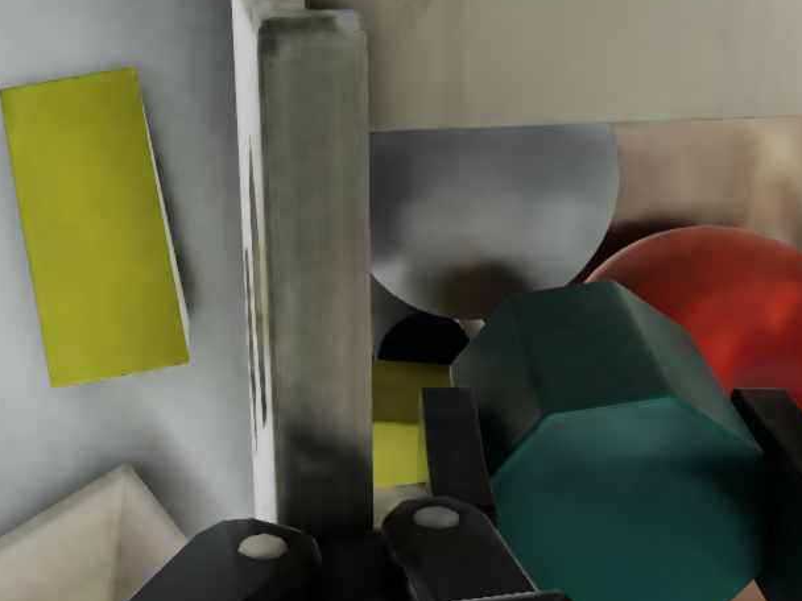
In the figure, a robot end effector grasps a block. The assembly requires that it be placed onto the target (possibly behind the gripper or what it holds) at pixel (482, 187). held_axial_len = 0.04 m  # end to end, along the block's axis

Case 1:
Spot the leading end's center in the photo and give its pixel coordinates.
(572, 391)
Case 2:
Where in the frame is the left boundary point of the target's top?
(340, 190)
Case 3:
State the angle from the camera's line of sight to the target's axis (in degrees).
19 degrees
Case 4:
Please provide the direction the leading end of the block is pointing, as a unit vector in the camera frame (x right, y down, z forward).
[0.03, -0.36, 0.93]
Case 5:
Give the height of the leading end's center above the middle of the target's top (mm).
31.5 mm
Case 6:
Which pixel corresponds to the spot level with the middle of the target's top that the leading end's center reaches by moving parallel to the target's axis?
(522, 324)
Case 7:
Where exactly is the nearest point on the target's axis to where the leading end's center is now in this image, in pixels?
(528, 234)
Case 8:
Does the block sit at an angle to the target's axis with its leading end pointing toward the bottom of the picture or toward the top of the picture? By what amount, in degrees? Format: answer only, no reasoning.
up, 3 degrees
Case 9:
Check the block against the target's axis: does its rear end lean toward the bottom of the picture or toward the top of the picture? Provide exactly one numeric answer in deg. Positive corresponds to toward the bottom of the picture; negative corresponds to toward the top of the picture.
3
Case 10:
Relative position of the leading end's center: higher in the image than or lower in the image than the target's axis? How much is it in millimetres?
lower, 26.6 mm
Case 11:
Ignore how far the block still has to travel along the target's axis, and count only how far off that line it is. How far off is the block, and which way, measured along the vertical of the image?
26.6 mm toward the bottom
